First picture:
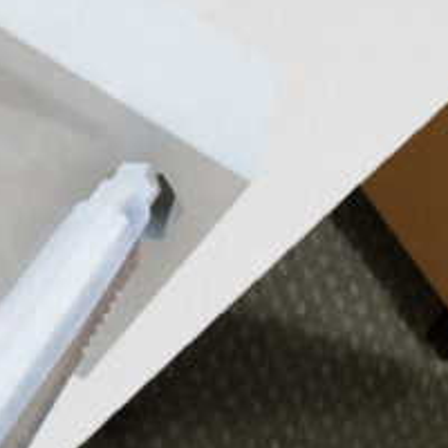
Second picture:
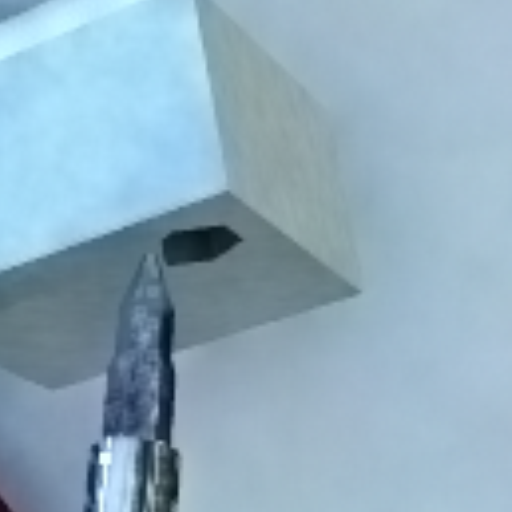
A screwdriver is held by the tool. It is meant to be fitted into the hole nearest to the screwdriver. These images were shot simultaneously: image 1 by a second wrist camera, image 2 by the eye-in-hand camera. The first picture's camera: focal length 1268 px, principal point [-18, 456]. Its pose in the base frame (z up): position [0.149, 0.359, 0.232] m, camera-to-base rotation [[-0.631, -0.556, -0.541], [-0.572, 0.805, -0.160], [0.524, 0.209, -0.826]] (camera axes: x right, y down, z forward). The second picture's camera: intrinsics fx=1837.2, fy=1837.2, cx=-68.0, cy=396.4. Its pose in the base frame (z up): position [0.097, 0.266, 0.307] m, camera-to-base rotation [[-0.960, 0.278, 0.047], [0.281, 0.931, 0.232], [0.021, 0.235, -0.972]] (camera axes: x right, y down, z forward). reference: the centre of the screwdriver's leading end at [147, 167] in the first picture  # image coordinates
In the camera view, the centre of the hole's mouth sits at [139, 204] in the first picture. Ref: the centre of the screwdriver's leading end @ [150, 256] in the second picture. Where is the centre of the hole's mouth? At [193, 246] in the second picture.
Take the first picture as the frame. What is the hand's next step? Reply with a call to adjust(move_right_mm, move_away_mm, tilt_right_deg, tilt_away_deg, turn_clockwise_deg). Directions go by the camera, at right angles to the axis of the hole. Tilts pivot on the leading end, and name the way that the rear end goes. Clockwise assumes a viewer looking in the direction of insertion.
adjust(0.4, 6.8, 6, 12, 0)
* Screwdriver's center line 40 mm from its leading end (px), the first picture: [35, 331]
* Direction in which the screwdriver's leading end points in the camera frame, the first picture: [0.34, -0.52, 0.79]
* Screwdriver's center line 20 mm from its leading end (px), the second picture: [136, 438]
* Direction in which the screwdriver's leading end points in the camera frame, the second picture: [0.11, -0.92, 0.38]
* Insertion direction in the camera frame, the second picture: [-0.11, -0.94, 0.33]
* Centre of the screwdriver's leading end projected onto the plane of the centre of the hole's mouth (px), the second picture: [147, 235]
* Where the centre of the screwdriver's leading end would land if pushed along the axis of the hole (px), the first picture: [151, 154]
